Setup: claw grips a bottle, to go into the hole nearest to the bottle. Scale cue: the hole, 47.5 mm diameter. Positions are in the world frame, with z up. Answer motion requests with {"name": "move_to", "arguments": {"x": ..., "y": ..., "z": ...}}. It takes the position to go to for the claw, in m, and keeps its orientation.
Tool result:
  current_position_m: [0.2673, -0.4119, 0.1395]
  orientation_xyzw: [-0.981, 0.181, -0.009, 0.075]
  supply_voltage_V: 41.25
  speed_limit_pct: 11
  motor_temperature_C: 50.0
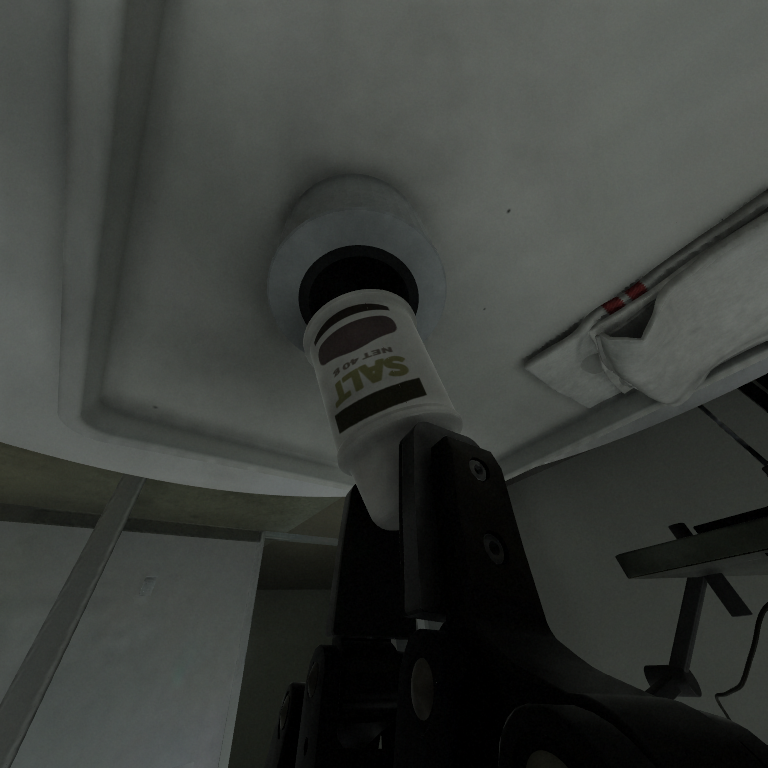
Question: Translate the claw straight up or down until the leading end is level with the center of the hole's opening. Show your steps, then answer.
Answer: Now at [0.2673, -0.4119, 0.1395]
Move by [0.0000, 0.0000, -0.0283]
x: 0.2673 + 0.0000 = 0.2673
y: -0.4119 + 0.0000 = -0.4119
z: 0.1395 - 0.0283 = 0.1112
=> {"name": "move_to", "arguments": {"x": 0.2673, "y": -0.4119, "z": 0.1112}}
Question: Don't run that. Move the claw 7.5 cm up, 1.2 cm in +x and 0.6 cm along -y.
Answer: {"name": "move_to", "arguments": {"x": 0.2793, "y": -0.4179, "z": 0.2145}}
